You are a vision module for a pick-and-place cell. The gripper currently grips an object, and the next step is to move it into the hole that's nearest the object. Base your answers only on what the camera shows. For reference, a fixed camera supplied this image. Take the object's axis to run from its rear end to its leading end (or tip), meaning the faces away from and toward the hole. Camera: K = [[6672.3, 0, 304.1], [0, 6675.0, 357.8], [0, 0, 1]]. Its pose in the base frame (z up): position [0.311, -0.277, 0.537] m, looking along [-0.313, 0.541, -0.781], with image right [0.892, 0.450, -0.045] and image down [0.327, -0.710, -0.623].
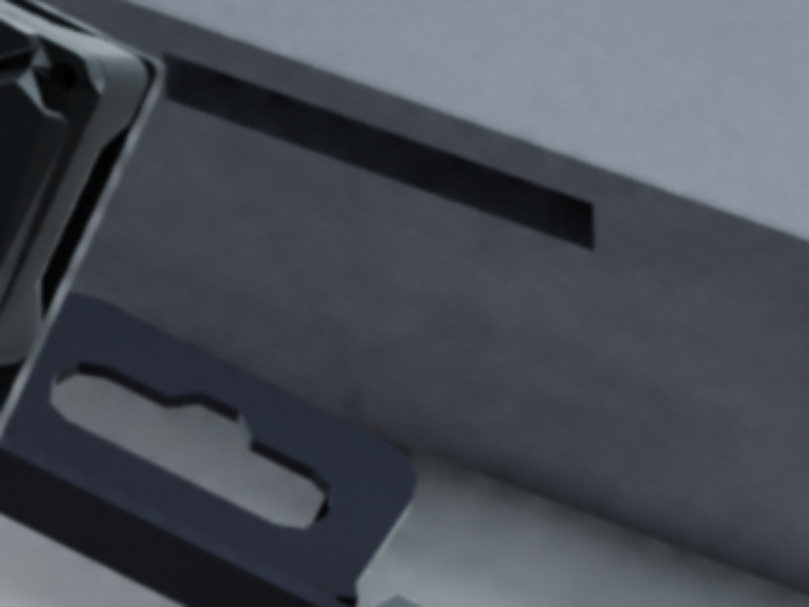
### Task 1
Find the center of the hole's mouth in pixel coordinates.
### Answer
(376, 150)
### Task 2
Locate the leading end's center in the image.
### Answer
(242, 375)
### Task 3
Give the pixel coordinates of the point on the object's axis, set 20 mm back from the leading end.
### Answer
(144, 513)
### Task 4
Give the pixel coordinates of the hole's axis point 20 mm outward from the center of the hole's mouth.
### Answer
(283, 296)
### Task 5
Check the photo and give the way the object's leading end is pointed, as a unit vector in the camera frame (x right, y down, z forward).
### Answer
[0.45, -0.63, 0.63]
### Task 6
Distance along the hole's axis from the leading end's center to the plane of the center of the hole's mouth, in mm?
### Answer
28.1 mm
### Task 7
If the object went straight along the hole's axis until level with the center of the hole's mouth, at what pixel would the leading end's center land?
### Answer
(374, 169)
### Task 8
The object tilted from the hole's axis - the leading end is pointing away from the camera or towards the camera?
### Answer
Away
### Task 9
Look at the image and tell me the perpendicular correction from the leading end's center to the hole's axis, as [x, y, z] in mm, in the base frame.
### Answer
[0.4, 0.0, 3.1]
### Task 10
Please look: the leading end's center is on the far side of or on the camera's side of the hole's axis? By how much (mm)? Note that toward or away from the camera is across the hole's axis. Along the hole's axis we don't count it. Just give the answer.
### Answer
Far side, 3.0 mm
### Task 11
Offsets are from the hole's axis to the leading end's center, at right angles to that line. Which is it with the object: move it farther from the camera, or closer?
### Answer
Move it closer to the camera, 3.0 mm.
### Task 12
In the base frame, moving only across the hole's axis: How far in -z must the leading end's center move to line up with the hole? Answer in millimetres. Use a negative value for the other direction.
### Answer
-3.1
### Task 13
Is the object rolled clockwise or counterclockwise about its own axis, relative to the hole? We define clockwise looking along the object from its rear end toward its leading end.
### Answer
Clockwise
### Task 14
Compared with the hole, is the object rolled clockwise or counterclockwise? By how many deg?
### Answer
Clockwise, 10°
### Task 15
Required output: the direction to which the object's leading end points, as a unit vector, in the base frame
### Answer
[-0.01, 0.99, -0.12]
